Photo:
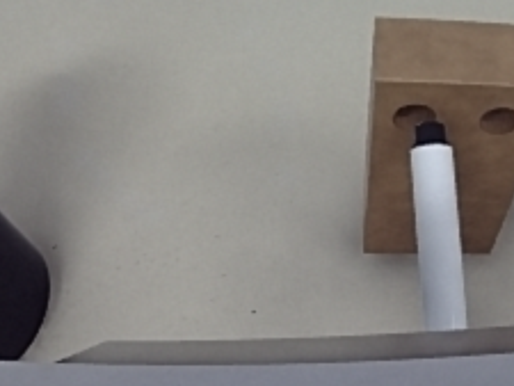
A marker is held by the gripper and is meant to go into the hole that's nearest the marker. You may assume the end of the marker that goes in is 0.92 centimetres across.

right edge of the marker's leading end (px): (445, 124)

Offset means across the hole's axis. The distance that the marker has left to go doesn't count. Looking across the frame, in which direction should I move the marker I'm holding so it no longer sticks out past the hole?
To the left.

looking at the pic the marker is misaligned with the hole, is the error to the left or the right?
to the right
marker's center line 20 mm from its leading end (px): (436, 212)
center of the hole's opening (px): (414, 118)

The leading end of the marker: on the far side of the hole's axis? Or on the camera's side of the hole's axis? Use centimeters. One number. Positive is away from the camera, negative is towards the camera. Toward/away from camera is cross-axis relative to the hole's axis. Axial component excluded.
-0.20
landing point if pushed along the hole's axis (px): (428, 112)
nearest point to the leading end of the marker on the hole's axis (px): (415, 131)
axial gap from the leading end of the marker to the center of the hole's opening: 0.39 cm
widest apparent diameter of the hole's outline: 44 px
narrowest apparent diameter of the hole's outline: 28 px

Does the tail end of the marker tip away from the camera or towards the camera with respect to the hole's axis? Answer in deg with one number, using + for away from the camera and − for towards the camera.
22

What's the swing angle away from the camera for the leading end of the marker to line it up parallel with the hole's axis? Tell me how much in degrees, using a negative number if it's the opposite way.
22
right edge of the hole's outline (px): (436, 117)
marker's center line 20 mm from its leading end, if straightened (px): (434, 200)
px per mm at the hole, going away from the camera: 2.7
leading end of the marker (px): (429, 125)
